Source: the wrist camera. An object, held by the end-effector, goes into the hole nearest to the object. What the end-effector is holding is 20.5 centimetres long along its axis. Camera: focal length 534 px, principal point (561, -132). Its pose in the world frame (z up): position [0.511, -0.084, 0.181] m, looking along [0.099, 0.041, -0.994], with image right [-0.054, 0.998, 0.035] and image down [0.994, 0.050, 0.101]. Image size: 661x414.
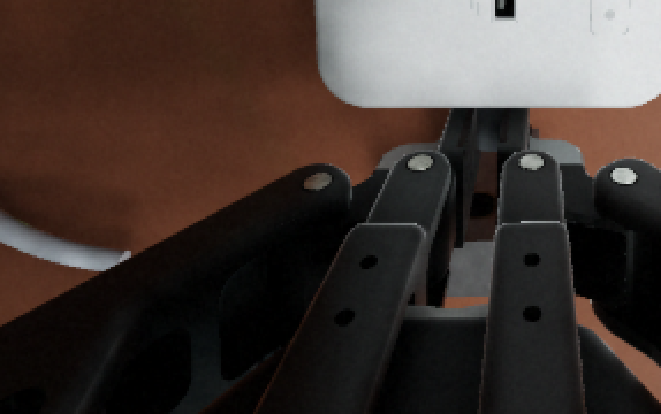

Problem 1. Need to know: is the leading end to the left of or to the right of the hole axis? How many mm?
4.4 mm right
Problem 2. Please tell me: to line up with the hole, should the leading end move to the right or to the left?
Left
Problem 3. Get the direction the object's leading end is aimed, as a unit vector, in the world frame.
[1.00, 0.04, -0.01]
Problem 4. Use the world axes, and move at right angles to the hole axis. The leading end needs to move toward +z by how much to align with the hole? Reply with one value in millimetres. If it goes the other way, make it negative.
-4.1
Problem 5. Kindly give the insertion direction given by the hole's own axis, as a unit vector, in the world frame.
[1.00, 0.02, 0.00]
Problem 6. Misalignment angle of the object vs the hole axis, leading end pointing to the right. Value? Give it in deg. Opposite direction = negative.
1.0
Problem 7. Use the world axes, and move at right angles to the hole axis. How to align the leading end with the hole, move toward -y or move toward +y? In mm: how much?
4.8 mm -y
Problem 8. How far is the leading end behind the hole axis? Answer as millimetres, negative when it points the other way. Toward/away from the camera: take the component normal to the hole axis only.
-4.6
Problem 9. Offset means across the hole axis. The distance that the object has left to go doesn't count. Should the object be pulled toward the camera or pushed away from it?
pushed
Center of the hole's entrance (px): (475, 204)
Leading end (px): (492, 143)
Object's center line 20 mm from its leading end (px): (492, 74)
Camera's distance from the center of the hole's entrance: 18.2 cm
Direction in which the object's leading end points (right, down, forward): [-0.02, 0.99, 0.11]
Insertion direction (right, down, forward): [-0.03, 0.99, 0.10]
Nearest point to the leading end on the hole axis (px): (476, 134)
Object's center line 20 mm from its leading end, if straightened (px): (494, 73)
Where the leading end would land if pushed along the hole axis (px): (491, 215)
